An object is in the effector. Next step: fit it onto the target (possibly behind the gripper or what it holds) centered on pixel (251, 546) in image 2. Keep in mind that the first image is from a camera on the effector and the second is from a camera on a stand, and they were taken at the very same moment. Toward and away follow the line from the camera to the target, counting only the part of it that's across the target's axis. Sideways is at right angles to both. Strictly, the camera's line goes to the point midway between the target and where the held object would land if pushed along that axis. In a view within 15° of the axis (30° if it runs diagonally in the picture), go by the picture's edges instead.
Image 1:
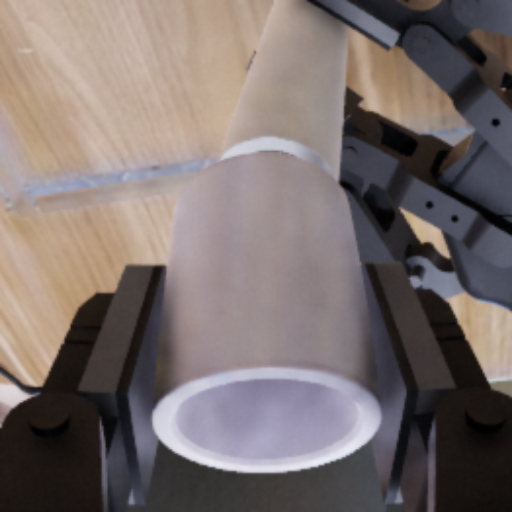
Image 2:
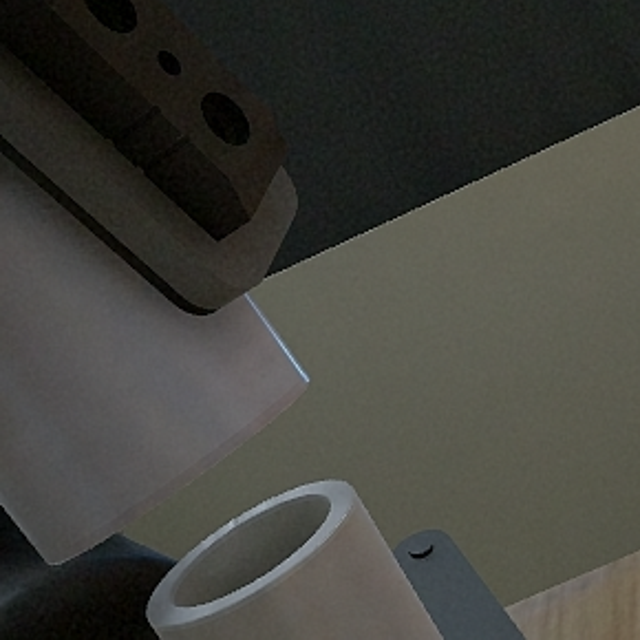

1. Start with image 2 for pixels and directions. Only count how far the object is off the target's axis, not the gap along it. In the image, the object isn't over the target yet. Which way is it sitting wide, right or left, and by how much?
Left, 1.6 mm
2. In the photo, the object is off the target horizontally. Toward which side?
The left side
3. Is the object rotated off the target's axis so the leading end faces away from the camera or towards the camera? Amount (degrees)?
Towards, 10 degrees
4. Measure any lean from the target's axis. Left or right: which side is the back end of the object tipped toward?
Left
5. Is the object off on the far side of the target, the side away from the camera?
No
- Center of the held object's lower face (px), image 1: [261, 220]
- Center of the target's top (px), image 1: [273, 192]
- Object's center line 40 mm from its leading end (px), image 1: [266, 406]
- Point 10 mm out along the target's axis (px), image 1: [266, 222]
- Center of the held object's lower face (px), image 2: [185, 469]
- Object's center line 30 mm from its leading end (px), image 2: [25, 254]
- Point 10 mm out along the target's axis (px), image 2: [208, 477]
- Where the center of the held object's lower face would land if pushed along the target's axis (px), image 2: [242, 560]
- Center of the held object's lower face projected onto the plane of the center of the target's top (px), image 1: [271, 181]
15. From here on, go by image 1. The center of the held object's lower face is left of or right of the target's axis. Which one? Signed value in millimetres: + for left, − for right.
0.9
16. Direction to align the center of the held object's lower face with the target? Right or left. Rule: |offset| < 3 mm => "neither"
neither
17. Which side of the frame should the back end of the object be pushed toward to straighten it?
Left
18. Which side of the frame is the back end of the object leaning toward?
Right
